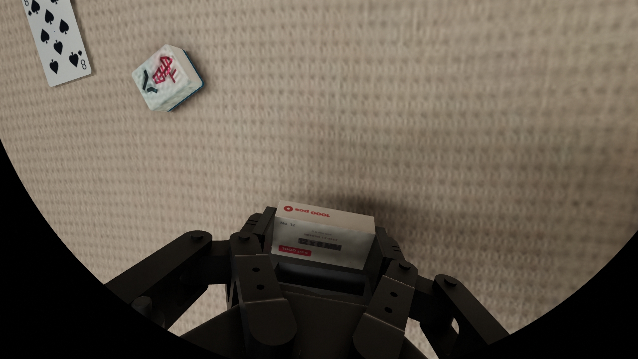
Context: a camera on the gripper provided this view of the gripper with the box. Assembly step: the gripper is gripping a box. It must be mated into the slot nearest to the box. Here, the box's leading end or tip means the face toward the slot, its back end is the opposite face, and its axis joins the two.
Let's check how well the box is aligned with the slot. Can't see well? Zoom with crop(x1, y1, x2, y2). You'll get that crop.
crop(250, 189, 420, 359)
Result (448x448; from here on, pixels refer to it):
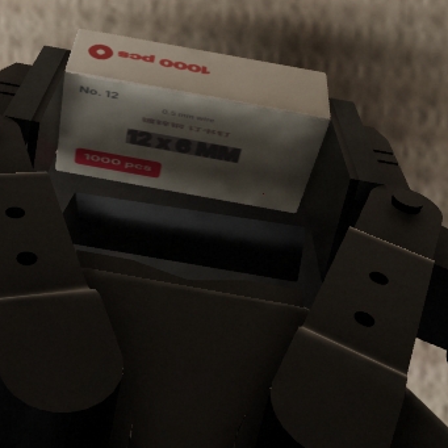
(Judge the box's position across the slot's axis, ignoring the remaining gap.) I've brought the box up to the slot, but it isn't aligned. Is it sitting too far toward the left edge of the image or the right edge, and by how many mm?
The right edge, 1 mm
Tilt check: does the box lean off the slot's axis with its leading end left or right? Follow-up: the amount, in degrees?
11° left
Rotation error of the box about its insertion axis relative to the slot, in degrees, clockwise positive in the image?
-10
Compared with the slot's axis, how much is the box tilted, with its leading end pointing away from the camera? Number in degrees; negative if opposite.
+10
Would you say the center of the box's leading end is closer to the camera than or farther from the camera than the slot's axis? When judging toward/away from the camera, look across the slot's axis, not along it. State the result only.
farther
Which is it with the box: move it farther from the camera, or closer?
Move it closer to the camera, 10 mm.
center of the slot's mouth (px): (177, 233)
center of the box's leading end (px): (178, 167)
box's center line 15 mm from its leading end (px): (189, 121)
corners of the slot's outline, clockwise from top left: (74, 192), (306, 227), (297, 282), (47, 239)
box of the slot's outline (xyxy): [47, 192, 306, 282]
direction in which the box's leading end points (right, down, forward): [-0.15, 0.82, 0.55]
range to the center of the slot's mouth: 18.3 cm
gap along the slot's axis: 10 mm
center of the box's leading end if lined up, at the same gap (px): (174, 197)
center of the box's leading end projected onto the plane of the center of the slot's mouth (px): (180, 202)
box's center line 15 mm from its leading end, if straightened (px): (175, 114)
